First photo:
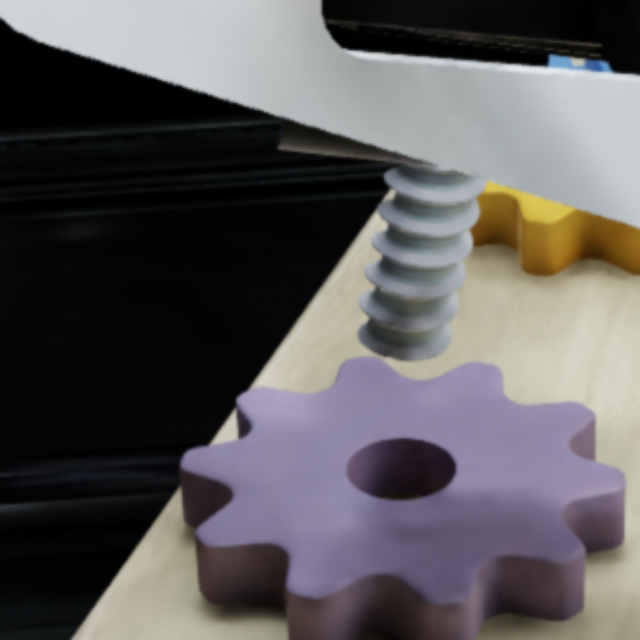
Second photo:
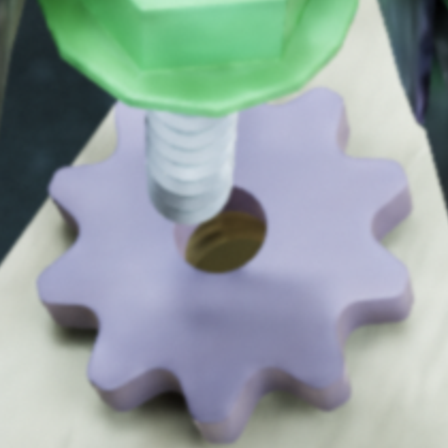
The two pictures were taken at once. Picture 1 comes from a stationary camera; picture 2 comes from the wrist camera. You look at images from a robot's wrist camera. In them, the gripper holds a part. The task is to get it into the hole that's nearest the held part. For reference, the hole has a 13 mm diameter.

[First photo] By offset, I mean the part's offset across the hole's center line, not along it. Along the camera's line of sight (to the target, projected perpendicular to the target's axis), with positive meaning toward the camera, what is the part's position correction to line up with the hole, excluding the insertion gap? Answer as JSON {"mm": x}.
{"mm": -4}
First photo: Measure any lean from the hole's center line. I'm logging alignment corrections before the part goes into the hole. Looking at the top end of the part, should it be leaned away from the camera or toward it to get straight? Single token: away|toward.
toward
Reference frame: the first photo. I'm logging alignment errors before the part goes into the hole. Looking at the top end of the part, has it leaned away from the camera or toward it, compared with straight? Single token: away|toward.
away
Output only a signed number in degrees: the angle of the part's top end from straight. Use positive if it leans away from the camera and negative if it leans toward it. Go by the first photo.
2.3
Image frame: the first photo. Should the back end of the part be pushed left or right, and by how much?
Left, 11.9°
